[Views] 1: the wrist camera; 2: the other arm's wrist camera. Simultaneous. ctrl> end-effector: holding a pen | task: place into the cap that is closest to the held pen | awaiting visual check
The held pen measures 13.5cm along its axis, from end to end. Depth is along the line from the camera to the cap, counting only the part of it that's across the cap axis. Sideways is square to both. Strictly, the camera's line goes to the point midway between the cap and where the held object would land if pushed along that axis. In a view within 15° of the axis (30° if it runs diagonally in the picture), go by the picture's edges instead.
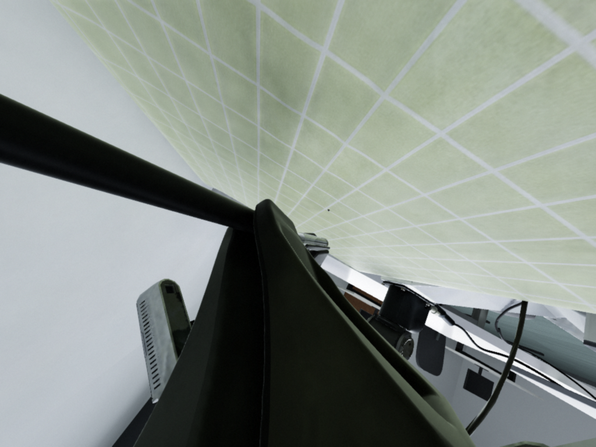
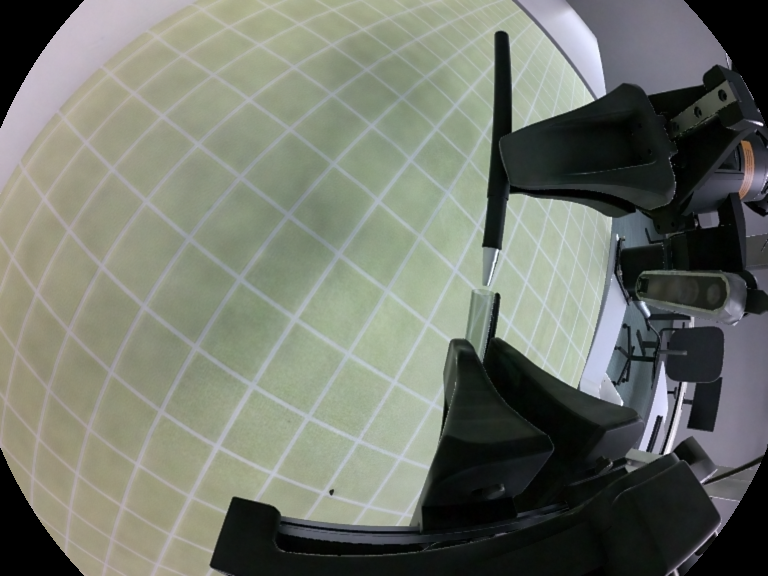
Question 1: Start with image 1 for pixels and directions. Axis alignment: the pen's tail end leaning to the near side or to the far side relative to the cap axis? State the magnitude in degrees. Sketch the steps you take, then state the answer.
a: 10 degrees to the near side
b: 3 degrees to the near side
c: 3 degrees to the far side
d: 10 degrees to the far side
Leading end at (299, 239)
50 mm back along its center line: (261, 225)
If it were straight, that would be at (244, 229)
The difference has a component of 14.2 px to the near side
At about 1.6 px/mm, that's 14.2 / 1.6 = 8.9 mm
Its tail end leans asin(8.9 / 50) = 10° that way, so its leading end points to the far side
So: a

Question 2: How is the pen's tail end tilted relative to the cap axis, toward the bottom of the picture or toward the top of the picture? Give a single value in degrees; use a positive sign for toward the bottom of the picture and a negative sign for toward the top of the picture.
-4
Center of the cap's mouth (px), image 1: (299, 239)
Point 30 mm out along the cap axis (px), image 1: (272, 234)
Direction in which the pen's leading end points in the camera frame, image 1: [0.35, 0.20, 0.92]
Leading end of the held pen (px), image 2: (485, 285)
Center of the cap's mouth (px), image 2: (483, 292)
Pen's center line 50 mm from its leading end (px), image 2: (500, 169)
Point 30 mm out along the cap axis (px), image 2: (491, 217)
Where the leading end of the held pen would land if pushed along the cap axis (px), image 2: (485, 291)
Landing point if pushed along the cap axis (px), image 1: (301, 239)

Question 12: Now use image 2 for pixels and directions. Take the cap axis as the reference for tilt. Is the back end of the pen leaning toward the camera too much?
No

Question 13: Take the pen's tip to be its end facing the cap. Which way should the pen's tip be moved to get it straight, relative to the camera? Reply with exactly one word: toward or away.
away
